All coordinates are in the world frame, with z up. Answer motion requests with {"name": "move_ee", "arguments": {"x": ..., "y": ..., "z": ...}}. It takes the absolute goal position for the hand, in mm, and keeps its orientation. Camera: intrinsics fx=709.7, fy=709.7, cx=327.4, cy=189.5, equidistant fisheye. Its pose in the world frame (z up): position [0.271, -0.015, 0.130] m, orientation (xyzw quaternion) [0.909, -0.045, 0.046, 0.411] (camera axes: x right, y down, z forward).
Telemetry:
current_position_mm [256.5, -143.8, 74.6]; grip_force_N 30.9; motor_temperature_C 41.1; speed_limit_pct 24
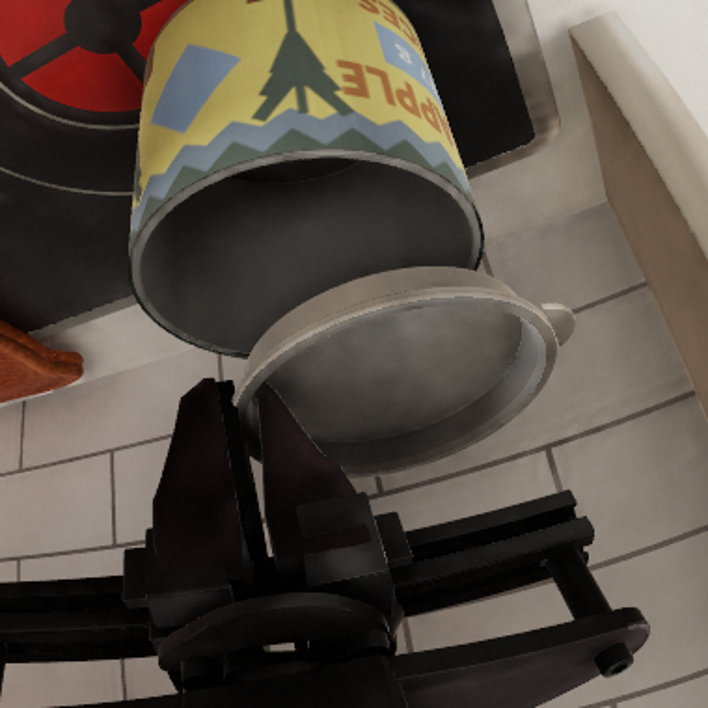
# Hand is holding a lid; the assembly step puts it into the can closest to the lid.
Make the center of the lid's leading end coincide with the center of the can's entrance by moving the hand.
{"name": "move_ee", "arguments": {"x": 243.0, "y": -119.6, "z": 67.6}}
